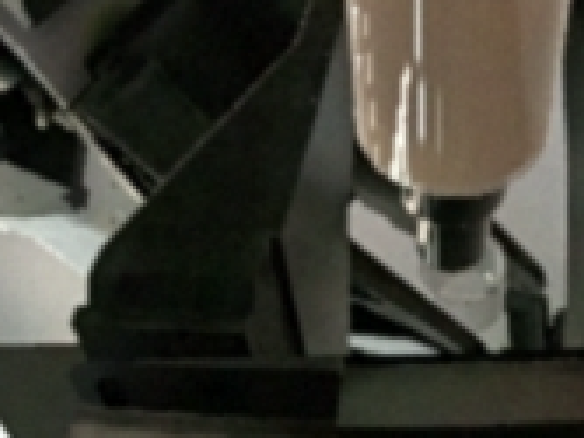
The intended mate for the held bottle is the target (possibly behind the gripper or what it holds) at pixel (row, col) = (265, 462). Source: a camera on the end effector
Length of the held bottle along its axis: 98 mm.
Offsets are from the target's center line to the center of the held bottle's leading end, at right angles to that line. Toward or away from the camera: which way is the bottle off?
Toward the camera
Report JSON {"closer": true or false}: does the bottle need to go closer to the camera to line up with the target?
{"closer": false}
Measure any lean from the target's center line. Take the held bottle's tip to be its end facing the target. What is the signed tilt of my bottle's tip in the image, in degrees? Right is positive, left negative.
-6°
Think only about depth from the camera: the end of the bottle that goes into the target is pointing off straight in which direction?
Toward the camera
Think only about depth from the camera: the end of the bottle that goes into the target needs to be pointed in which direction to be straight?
Away from the camera
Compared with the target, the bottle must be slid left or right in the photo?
Right
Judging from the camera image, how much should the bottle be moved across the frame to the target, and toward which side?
2.0 mm toward the right
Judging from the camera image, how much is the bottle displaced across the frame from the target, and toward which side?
2.0 mm toward the left
